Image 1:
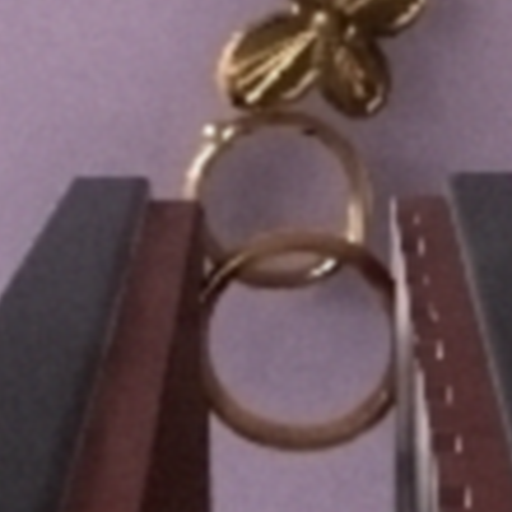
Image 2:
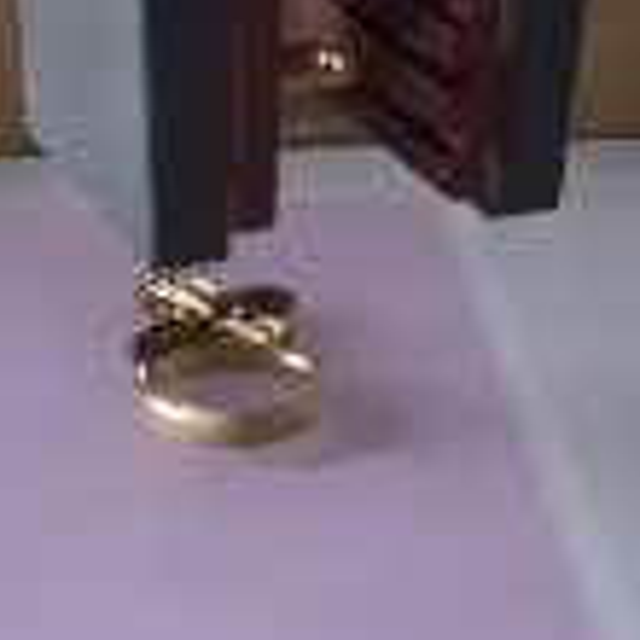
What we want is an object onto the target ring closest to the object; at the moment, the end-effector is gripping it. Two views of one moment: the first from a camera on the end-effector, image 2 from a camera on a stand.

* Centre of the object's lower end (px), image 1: (305, 330)
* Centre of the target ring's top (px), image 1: (272, 202)
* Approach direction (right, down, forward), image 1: [0.04, -0.15, 0.99]
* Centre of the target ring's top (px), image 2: (229, 376)
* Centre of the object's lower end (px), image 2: (273, 103)
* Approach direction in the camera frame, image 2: [-0.02, 0.95, 0.30]
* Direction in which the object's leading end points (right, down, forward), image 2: [-0.02, 0.95, 0.30]
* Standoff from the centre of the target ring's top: 19.0 mm
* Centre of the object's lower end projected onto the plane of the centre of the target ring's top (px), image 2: (273, 382)
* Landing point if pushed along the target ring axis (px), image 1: (306, 231)

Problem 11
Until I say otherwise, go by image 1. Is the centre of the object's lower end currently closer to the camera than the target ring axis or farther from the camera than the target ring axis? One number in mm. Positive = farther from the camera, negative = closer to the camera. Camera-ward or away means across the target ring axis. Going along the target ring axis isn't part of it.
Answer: 1.9

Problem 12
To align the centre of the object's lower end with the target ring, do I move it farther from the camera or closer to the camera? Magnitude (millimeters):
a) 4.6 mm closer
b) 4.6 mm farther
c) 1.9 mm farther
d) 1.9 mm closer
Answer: d

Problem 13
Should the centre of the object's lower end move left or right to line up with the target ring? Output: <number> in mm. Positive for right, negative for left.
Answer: -2.4

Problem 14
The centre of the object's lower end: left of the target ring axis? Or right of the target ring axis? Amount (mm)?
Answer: 2.4 mm right

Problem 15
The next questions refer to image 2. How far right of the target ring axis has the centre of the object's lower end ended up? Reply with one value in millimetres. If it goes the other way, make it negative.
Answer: 2.9
